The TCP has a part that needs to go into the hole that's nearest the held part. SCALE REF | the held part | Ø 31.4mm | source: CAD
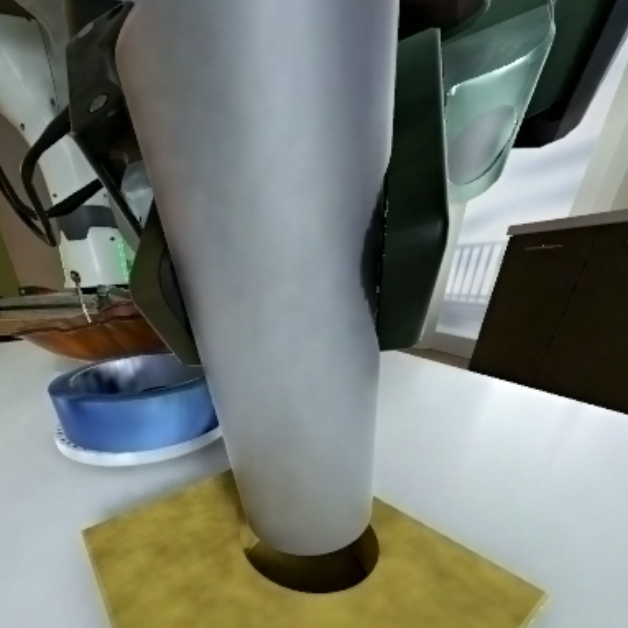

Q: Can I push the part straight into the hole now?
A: No. Tilt the part's back end 7 deg right and 7 deg away from the camera, pivoting on its bottom. Shift the part 0.9 mm right and 5.2 mm toward the camera. Then push it straight in.
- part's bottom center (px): (305, 503)
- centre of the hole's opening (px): (306, 534)
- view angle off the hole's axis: 46 deg
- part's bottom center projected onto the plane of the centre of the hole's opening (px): (304, 519)
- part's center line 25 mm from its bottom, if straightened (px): (311, 413)
